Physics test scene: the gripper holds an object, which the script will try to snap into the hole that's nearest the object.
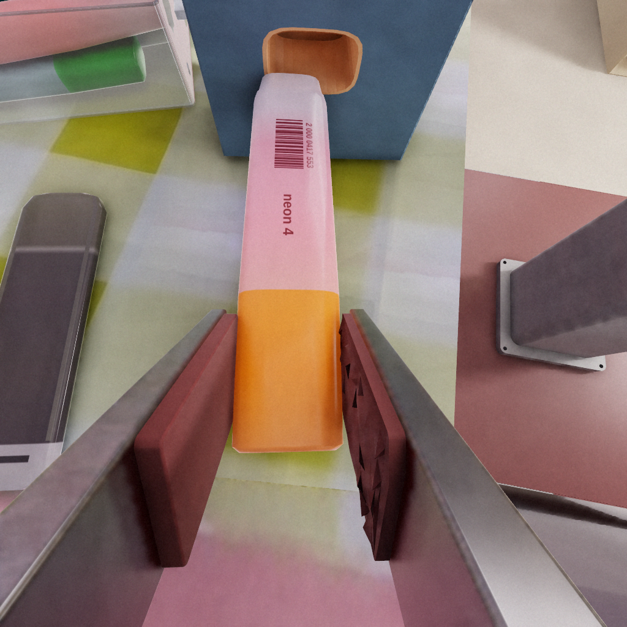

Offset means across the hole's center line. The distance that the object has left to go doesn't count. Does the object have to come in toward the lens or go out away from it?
in
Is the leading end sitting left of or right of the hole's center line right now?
left
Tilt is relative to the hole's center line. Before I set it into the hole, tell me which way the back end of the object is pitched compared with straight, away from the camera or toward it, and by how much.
Toward the camera by 5.2°
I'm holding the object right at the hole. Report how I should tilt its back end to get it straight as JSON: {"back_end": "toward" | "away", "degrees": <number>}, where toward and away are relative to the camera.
{"back_end": "away", "degrees": 5.2}
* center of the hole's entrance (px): [312, 64]
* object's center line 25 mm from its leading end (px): [290, 136]
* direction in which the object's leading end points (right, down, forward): [-0.02, -0.93, 0.37]
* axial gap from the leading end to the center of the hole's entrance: 1.5 mm
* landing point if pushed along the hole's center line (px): [290, 85]
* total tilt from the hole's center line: 5.2°
